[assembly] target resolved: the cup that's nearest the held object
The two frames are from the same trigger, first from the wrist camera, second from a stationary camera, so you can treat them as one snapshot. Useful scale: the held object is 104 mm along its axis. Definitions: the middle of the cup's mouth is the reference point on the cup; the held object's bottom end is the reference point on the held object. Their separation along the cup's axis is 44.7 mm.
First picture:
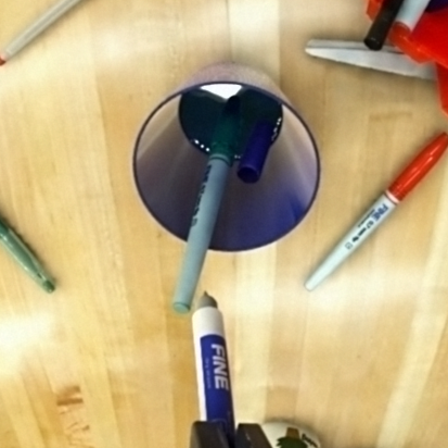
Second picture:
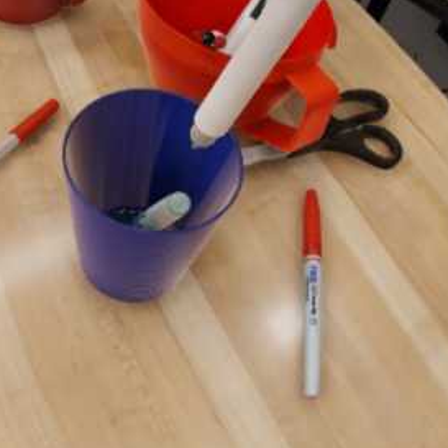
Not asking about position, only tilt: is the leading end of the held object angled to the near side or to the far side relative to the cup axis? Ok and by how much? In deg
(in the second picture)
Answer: far side, 1.1°
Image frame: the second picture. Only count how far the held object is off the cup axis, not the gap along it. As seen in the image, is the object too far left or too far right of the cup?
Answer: Too far right
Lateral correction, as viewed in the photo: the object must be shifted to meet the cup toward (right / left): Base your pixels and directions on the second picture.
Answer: Left
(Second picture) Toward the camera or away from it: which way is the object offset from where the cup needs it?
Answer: Toward
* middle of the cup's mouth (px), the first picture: (225, 172)
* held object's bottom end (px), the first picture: (205, 291)
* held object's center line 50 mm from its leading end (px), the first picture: (214, 391)
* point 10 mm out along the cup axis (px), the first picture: (225, 181)
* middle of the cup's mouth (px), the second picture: (154, 153)
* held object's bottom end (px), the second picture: (193, 148)
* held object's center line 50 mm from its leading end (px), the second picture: (260, 49)
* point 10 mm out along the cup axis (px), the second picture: (158, 139)
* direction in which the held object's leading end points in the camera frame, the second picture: [-0.39, 0.58, 0.72]
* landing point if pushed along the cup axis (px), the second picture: (171, 217)
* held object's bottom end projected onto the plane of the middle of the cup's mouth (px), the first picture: (211, 236)
